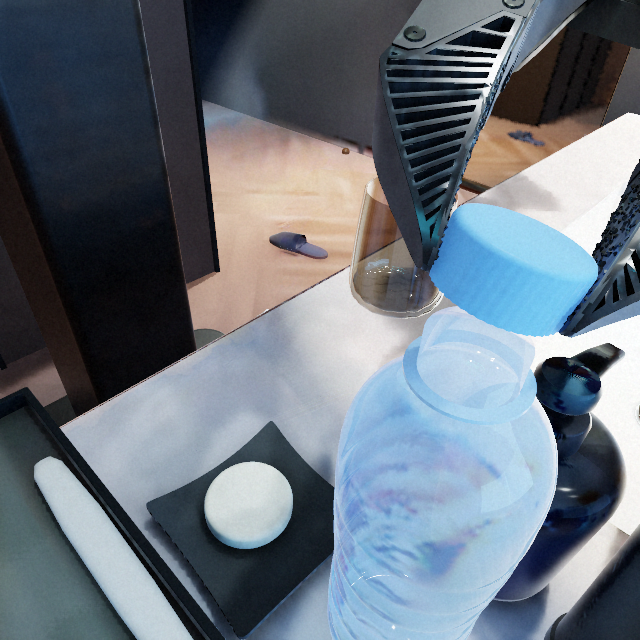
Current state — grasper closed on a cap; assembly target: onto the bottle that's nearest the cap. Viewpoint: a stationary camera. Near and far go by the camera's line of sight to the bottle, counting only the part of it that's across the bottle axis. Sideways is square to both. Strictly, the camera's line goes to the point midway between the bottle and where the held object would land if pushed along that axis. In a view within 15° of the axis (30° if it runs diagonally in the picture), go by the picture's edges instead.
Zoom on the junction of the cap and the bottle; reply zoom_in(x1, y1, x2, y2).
zoom_in(280, 190, 540, 450)
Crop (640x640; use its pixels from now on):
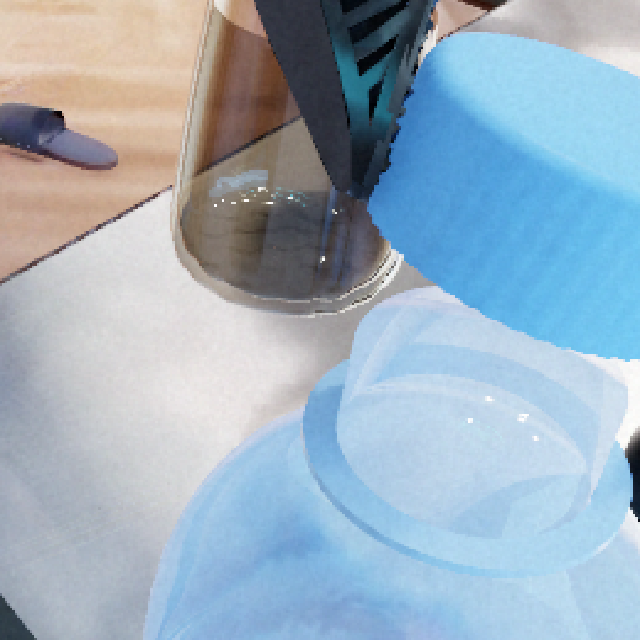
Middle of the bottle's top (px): (488, 364)
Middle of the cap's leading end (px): (527, 251)
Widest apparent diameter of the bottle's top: 283 px
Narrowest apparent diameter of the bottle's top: 163 px
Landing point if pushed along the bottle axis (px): (491, 363)
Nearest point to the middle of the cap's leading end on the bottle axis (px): (523, 252)
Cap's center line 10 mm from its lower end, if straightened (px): (558, 151)
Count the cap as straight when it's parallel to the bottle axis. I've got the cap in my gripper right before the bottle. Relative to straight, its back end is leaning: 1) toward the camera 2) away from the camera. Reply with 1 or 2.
2
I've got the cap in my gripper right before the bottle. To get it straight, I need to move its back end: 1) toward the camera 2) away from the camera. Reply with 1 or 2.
1
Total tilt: 13.9 deg
